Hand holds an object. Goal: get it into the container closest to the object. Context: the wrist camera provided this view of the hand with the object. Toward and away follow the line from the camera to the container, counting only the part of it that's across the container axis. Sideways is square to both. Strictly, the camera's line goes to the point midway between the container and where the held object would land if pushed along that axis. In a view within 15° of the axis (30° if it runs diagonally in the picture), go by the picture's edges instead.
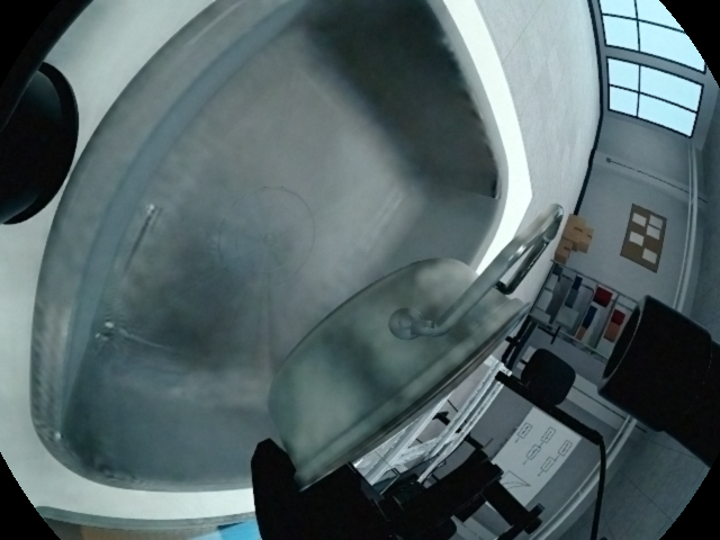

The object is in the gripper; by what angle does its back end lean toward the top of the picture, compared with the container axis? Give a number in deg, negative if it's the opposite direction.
-10
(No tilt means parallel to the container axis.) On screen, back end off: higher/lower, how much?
Lower, 10°
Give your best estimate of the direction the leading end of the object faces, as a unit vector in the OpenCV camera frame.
[-0.57, -0.63, 0.53]
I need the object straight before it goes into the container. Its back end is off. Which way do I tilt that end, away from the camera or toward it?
Toward the camera.
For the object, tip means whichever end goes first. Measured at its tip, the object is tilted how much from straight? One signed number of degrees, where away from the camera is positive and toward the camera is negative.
-13°
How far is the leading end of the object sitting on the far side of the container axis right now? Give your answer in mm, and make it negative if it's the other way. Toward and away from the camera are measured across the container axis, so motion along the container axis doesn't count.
15
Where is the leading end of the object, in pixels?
(371, 345)
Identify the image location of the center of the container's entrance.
(338, 308)
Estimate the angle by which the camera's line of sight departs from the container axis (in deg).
48
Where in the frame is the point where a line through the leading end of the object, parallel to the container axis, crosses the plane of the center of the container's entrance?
(352, 329)
